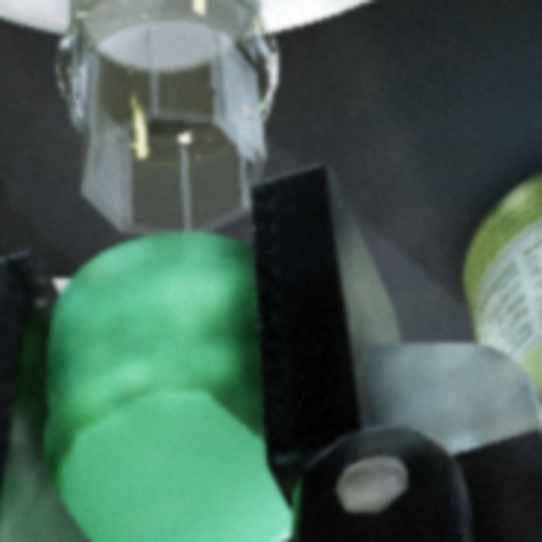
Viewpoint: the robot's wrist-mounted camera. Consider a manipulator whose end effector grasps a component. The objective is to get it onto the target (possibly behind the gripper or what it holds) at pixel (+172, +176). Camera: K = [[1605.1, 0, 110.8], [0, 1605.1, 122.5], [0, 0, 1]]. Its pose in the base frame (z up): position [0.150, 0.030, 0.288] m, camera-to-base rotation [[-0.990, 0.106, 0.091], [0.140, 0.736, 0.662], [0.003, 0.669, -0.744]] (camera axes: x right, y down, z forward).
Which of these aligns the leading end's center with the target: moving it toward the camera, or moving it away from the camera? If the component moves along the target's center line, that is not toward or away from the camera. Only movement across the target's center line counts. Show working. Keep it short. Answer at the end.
Leading end at (181, 330), target at (172, 176)
Gap along the axis ≈ 24.9 mm
Pushed straight on, it lands at (173, 152)
Its miss has a component of 24.1 px toward the camera
Scale that way ≈ 6.74 px/mm
Offset = 24.1 / 6.74 = 3.6 mm
=> away

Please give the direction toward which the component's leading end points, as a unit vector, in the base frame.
[0.01, 0.10, -1.00]

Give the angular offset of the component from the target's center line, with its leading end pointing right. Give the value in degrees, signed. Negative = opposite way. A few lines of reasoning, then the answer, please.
Leading end at (181, 330)
10 mm back along its center line: (185, 407)
If it were straight, that would be at (185, 414)
The difference has a component of 0.0 px right
At about 11.05 px/mm, that's 0.0 / 11.05 = 0.0 mm
Its tail end leans asin(0.0 / 10) = 0° that way
=> 0

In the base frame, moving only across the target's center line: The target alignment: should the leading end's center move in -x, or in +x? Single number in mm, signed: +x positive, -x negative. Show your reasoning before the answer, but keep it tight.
Move right ≈ -0.2 mm, along [-1.00, 0.08, 0.00]
Move away from the camera ≈ 3.6 mm, along [0.08, 1.00, 0.00]
x: -0.2 × -1.0 + 3.6 × 0.08 = 0.5 mm
=> 0.5

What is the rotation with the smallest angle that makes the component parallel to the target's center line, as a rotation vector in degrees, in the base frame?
[-5, 0, 0]

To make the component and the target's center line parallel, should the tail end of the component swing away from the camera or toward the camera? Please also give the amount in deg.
away, 6 degrees

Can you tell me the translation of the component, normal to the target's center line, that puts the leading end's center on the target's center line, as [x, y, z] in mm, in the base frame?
[0.5, 3.5, 0.0]
